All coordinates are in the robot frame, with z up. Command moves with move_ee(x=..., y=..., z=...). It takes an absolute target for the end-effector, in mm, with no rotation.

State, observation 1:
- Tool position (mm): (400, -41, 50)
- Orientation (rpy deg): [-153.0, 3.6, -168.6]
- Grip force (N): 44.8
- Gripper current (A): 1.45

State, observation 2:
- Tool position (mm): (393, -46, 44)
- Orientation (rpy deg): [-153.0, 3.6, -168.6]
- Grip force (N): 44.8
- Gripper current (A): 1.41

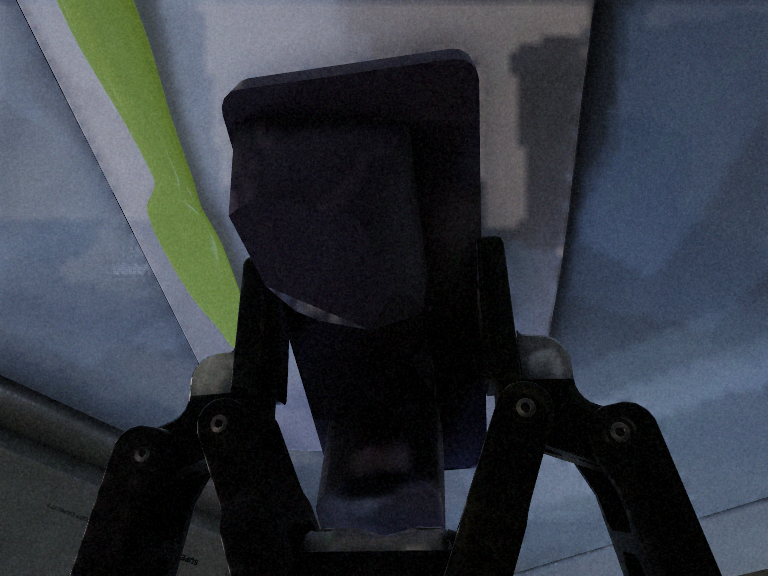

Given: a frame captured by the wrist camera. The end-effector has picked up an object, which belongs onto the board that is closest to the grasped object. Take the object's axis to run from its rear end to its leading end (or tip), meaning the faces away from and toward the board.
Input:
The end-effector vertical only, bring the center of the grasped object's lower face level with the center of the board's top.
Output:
move_ee(x=393, y=-46, z=11)
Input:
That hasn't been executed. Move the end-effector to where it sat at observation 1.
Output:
move_ee(x=400, y=-41, z=50)
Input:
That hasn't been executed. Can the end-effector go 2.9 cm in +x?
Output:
move_ee(x=422, y=-46, z=44)
